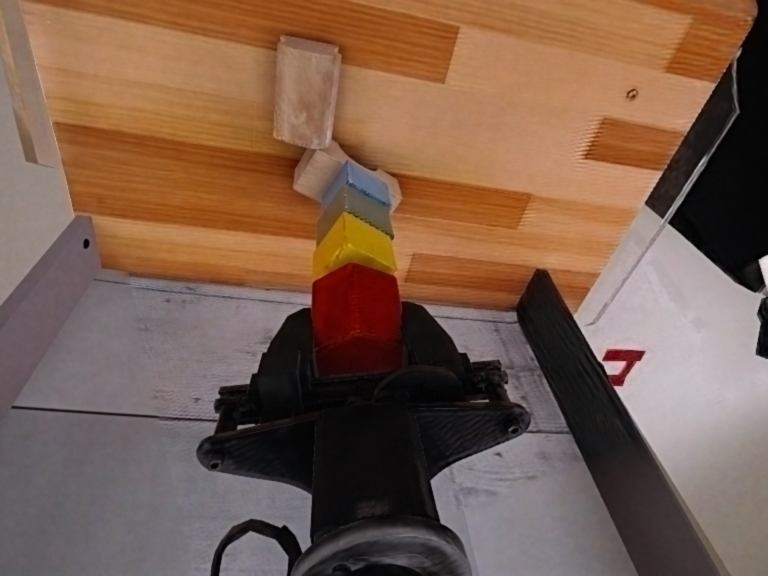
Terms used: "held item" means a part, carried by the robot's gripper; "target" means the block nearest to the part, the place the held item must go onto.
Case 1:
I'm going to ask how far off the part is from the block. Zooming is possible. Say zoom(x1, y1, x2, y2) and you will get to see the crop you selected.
zoom(260, 220, 450, 410)
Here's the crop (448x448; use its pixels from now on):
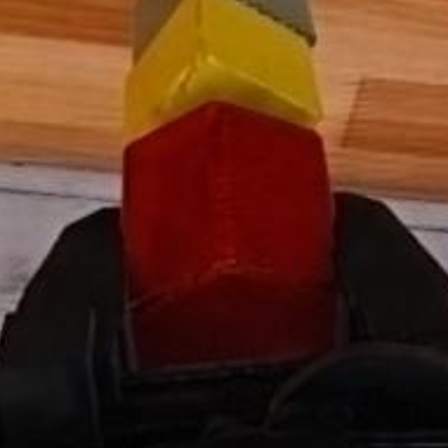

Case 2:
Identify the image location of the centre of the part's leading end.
[226, 179]

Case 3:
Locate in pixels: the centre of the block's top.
[222, 140]

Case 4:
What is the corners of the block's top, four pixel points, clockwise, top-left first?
[203, 54], [325, 119], [239, 216], [121, 161]

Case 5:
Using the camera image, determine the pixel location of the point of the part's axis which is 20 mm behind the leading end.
[231, 256]

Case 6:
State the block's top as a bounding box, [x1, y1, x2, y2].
[121, 54, 325, 216]

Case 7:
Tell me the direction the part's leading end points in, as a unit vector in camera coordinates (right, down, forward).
[-0.10, -0.68, 0.72]

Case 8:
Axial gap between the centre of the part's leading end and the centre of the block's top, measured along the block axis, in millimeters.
4.9 mm

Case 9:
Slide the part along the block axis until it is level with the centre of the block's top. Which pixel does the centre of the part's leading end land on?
[224, 163]

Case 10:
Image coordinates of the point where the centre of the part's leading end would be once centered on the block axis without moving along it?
[224, 156]

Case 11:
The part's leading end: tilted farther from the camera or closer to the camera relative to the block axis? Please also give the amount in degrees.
4.6° closer

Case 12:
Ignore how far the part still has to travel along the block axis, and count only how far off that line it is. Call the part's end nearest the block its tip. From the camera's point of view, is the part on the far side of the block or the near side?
The far side
